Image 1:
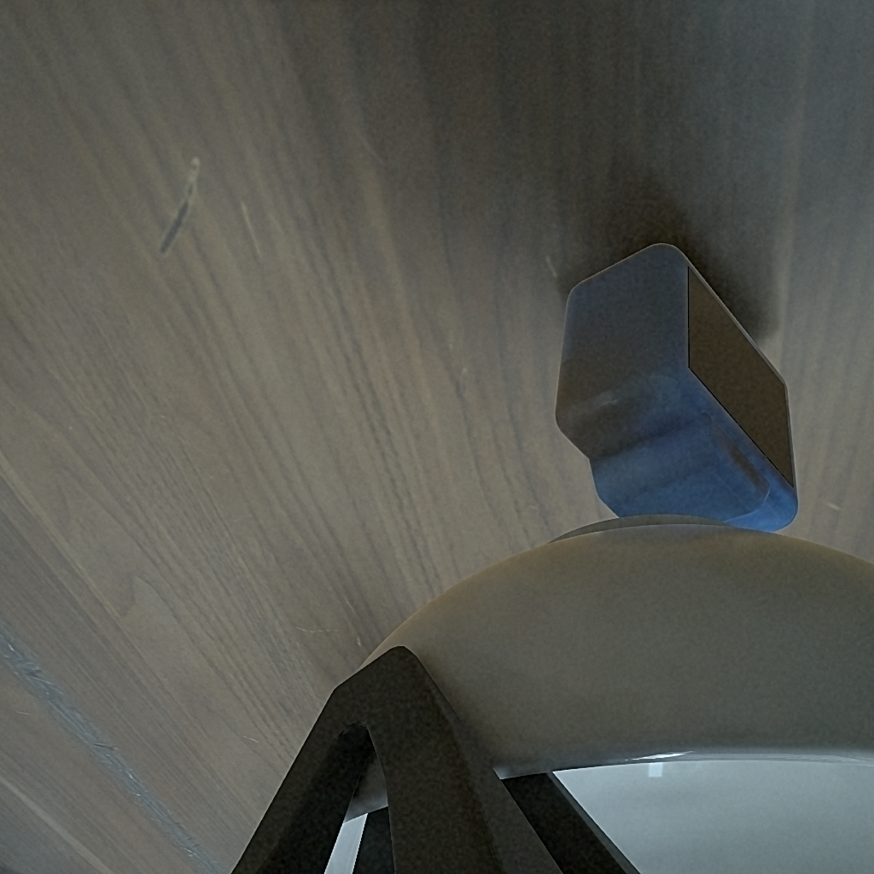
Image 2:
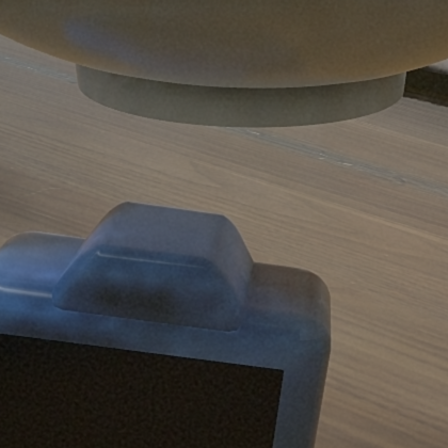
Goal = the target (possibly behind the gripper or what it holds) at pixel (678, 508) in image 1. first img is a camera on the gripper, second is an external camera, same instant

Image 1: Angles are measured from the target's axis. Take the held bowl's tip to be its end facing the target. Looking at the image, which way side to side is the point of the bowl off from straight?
Left
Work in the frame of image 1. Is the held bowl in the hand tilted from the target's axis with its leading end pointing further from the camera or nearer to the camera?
nearer
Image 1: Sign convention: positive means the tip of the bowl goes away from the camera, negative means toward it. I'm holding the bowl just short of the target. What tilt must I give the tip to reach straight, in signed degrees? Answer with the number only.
4
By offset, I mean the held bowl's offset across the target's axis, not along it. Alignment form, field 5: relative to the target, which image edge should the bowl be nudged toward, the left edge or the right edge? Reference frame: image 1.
Right edge
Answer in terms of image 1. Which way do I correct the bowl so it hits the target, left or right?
right
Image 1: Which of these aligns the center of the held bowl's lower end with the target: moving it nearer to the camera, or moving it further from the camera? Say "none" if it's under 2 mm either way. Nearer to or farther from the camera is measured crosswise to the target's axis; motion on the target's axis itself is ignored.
further
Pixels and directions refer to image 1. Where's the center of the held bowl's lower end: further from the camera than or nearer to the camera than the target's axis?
nearer
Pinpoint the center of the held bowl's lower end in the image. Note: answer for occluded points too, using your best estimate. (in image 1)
(646,587)
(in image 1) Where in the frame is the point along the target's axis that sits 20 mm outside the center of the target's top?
(678,579)
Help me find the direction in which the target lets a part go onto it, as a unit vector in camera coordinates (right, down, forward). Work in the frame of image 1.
[0.16, -0.74, 0.65]
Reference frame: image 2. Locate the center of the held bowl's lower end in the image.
(244,81)
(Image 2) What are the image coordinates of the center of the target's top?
(165,228)
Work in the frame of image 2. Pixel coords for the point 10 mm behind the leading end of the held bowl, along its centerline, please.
(243,22)
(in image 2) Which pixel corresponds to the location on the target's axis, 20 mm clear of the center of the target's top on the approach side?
(175,119)
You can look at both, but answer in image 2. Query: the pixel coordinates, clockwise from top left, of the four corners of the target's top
(119,195), (233,212), (217,266), (84,247)
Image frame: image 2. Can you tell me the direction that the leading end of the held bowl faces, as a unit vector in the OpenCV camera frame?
[-0.05, 0.89, 0.45]
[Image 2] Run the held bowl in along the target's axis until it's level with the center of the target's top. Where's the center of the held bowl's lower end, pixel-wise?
(225,235)
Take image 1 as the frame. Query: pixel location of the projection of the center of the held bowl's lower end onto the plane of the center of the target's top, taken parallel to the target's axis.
(649,484)
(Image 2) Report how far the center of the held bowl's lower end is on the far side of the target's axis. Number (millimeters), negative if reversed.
0
